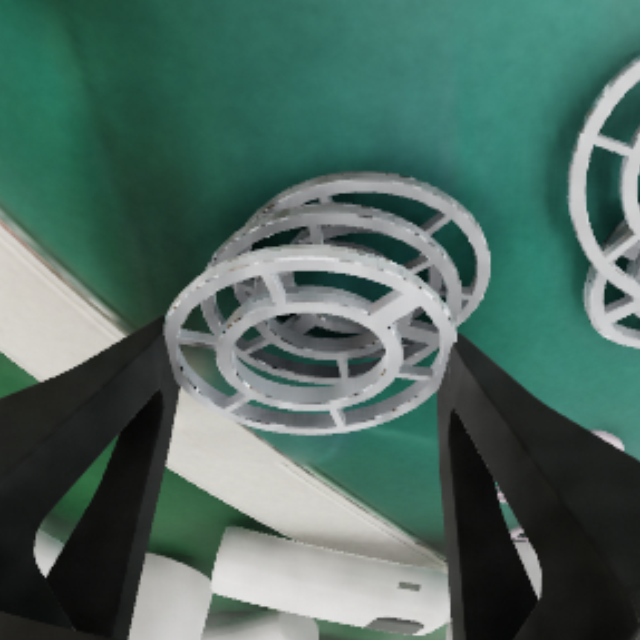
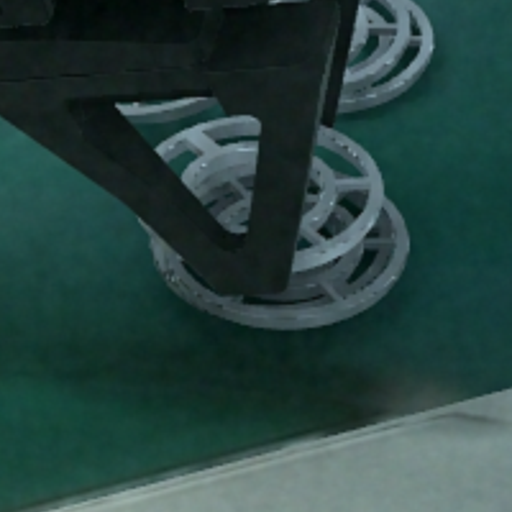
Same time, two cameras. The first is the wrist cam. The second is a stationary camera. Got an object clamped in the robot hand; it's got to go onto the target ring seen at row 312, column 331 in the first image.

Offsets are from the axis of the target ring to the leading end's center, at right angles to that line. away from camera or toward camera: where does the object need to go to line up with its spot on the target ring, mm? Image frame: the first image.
away from camera, 5.2 mm
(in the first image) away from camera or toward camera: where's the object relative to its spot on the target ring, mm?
toward camera, 5.2 mm
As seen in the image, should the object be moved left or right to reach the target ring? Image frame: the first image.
Right
